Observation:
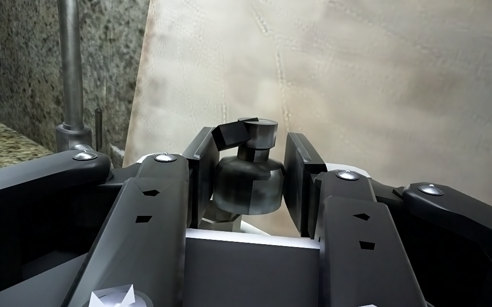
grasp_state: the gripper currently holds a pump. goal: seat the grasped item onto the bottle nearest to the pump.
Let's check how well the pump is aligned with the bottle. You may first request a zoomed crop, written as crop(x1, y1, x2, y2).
crop(140, 100, 320, 280)
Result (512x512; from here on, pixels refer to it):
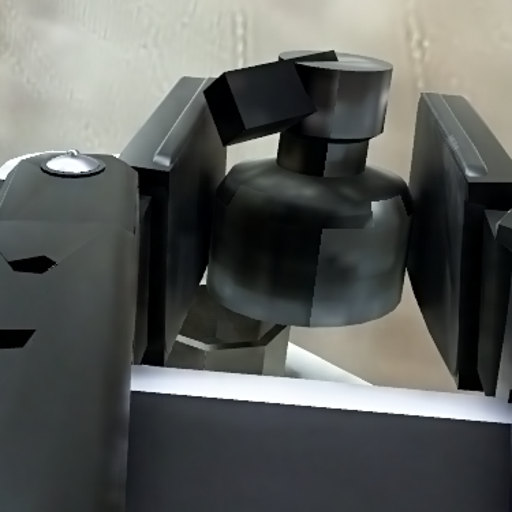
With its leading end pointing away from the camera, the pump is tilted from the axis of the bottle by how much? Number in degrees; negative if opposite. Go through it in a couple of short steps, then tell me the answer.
Leading end at (304, 291)
30 mm back along its center line: (335, 62)
If it were straight, that would be at (336, 66)
The difference has a component of 4.6 px away from the camera
At about 1.89 px/mm, that's 4.6 / 1.89 = 2.4 mm
Its upper end leans asin(2.4 / 30) = 5° that way, so its leading end points towards the camera
Final answer: -5
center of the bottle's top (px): (215, 312)
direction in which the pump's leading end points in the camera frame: [-0.13, 0.96, 0.24]
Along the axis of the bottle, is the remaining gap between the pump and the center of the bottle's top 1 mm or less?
no
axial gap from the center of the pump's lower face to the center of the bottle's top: 4.5 mm
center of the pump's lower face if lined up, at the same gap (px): (218, 280)
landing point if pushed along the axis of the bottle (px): (299, 322)
